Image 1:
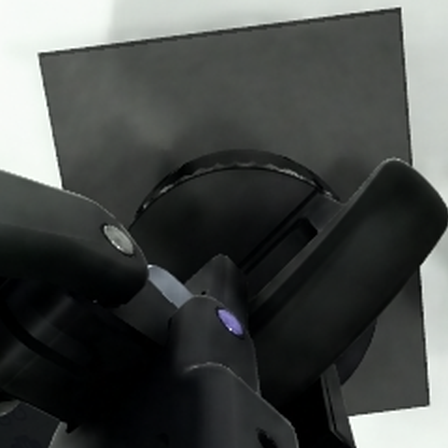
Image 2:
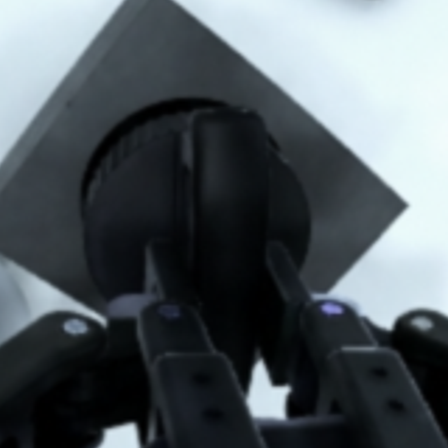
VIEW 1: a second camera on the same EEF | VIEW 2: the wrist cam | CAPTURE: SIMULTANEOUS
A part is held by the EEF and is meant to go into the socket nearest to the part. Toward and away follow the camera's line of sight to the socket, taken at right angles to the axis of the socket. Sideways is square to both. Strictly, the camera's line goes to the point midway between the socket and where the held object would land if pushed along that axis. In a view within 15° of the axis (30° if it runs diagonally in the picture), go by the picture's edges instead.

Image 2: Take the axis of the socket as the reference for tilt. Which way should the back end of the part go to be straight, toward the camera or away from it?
Away from the camera, by 2.4°.

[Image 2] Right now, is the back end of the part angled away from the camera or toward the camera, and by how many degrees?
Toward the camera, 2.4 degrees
